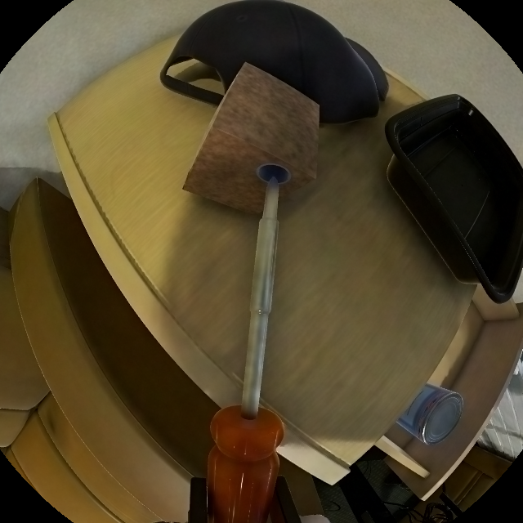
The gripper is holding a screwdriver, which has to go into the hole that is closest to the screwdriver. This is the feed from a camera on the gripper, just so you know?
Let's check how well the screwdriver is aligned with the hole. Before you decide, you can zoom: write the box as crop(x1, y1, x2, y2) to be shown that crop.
crop(220, 140, 320, 240)
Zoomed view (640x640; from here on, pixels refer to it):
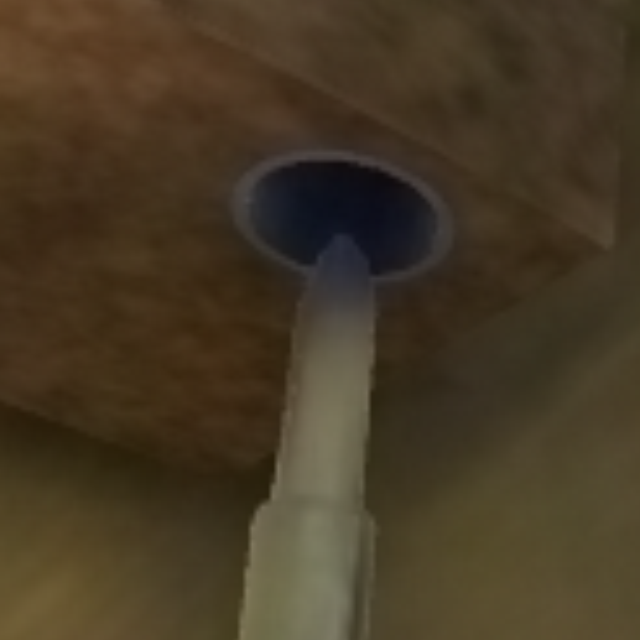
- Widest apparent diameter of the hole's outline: 197 px
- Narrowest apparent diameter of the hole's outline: 112 px
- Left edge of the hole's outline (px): (244,203)
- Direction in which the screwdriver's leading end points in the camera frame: [0.10, -0.97, 0.22]
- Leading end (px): (342,238)
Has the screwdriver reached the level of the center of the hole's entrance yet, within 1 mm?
Yes
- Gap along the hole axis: 0.0 mm
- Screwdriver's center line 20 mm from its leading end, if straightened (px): (296,492)
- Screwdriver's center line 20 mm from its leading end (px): (317,496)
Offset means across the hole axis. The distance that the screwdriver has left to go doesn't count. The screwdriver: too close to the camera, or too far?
Too far
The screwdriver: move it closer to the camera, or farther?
Closer
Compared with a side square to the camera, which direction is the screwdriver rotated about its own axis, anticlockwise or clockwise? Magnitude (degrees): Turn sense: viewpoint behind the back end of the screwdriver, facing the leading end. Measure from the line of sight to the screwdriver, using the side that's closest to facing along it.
Clockwise, 14 degrees
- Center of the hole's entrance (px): (342,220)
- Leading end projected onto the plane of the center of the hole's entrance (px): (342,237)
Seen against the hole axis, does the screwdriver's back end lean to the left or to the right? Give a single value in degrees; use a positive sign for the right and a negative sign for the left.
4
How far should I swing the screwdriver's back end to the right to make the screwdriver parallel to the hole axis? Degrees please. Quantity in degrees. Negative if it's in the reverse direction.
-4
